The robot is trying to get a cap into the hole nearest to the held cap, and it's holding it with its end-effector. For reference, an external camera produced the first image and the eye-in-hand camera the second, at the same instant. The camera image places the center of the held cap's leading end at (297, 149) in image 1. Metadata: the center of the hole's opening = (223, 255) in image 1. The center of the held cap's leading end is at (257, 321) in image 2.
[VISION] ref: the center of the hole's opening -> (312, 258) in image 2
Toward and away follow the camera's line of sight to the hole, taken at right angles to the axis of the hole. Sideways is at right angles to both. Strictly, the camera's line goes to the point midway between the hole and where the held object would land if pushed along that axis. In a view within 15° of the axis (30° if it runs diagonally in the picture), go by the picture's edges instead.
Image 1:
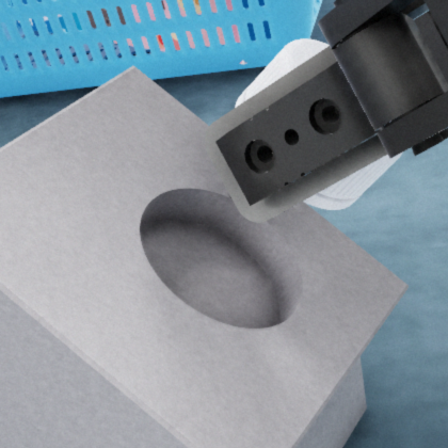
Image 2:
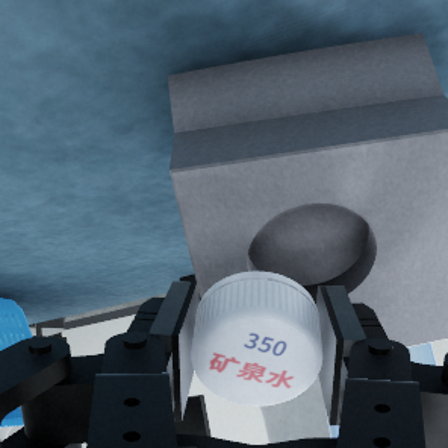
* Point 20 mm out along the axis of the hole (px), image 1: (268, 191)
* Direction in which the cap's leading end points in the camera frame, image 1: [-0.55, 0.55, 0.63]
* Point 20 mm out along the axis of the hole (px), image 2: (324, 304)
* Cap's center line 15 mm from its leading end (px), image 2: (256, 358)
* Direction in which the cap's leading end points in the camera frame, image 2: [-0.02, -0.36, 0.93]
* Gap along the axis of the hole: 20.4 mm
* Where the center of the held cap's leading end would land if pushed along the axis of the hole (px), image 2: (252, 273)
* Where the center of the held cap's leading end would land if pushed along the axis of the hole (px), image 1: (252, 212)

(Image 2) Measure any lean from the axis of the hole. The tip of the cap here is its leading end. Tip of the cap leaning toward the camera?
No

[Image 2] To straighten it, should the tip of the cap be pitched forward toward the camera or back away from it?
The tip should be pitched forward toward the camera.

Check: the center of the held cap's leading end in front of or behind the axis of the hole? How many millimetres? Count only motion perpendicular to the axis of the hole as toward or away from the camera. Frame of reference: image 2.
Behind, 1.8 mm

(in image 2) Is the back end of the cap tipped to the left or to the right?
left

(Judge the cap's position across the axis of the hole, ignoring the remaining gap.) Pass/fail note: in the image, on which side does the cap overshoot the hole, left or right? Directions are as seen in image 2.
Left

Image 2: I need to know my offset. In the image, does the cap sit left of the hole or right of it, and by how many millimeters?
Left of it, 18.4 mm

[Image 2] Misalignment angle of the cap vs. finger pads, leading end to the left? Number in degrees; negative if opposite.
0.2

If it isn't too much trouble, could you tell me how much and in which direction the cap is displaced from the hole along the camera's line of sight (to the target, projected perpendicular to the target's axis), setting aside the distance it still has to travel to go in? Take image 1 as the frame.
18.5 mm away from the camera

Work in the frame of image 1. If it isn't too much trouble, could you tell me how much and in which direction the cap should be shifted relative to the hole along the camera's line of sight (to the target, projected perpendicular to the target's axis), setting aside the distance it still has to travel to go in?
18.5 mm toward the camera
